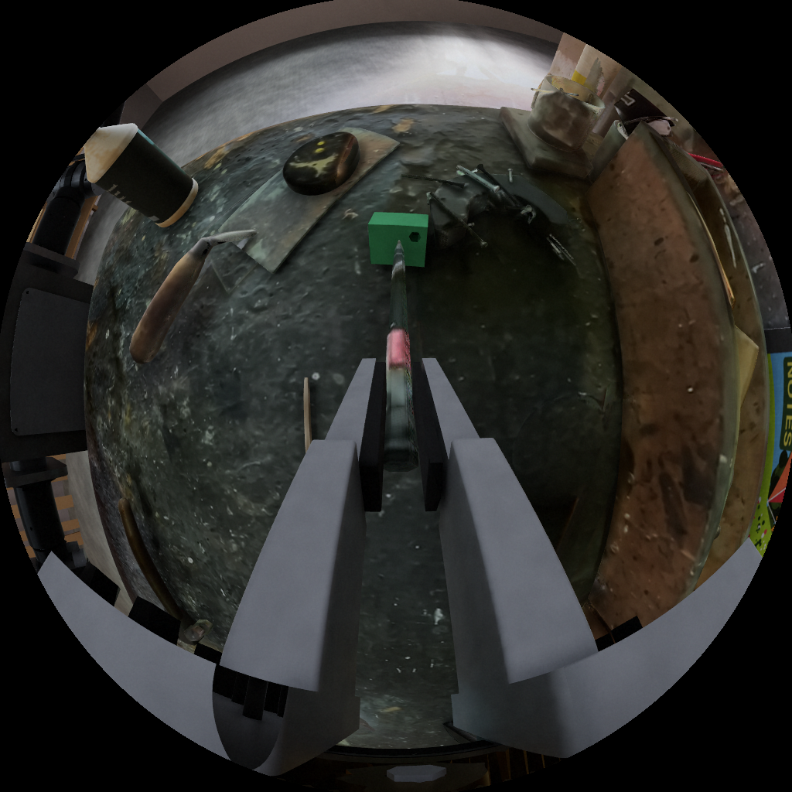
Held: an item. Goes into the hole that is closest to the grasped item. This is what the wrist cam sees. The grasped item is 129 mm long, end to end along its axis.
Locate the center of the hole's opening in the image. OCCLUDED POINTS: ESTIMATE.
[414, 237]
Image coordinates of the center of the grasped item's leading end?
[399, 241]
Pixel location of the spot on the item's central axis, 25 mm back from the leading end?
[399, 261]
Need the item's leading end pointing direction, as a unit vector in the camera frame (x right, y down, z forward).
[0.01, -0.85, 0.53]
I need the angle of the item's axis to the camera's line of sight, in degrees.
26
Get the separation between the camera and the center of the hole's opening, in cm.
18.5 cm
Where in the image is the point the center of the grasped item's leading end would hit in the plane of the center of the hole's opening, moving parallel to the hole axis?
[401, 230]
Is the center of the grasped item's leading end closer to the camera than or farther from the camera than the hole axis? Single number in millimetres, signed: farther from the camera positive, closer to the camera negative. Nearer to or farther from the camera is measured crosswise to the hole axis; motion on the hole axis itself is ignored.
-2.9
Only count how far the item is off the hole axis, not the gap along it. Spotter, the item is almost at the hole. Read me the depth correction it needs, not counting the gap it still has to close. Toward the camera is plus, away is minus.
-2.9 mm
